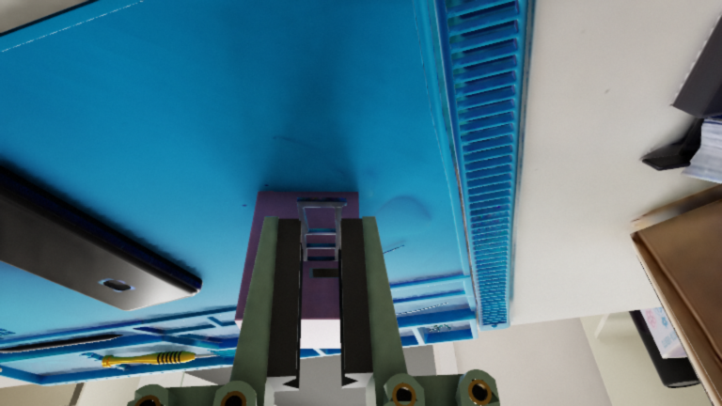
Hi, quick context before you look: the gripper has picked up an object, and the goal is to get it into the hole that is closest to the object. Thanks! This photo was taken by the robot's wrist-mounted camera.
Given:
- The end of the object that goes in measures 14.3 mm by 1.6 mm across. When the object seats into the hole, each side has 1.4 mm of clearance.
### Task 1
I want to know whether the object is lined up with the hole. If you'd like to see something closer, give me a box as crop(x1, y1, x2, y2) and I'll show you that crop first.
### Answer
crop(240, 170, 410, 340)
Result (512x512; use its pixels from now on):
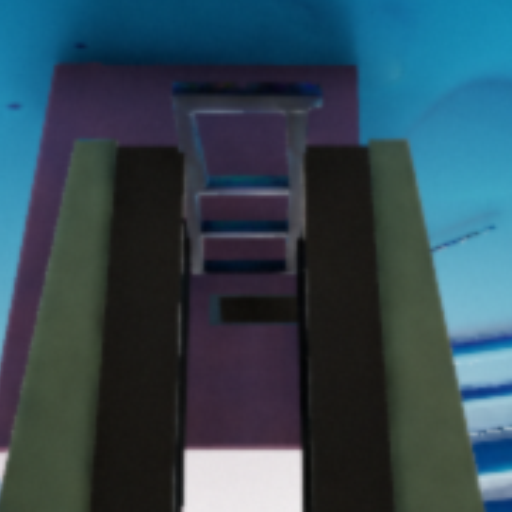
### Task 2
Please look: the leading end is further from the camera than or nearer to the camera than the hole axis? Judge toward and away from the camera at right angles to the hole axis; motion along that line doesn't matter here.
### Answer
nearer
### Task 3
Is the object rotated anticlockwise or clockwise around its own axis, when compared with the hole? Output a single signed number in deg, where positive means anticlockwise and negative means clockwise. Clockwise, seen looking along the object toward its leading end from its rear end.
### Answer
1
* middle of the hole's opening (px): (275, 309)
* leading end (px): (245, 269)
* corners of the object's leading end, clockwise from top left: (192, 264), (298, 263), (298, 273), (192, 275)
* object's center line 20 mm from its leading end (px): (241, 182)
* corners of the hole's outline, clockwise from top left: (218, 296), (333, 295), (333, 322), (216, 322)
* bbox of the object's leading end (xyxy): [192, 263, 298, 275]
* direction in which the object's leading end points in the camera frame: [-0.05, 0.62, 0.78]
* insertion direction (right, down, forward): [-0.04, 0.61, 0.79]
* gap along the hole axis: 22 mm
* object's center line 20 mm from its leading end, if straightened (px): (238, 184)
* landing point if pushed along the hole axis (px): (252, 342)
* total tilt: 1 degree
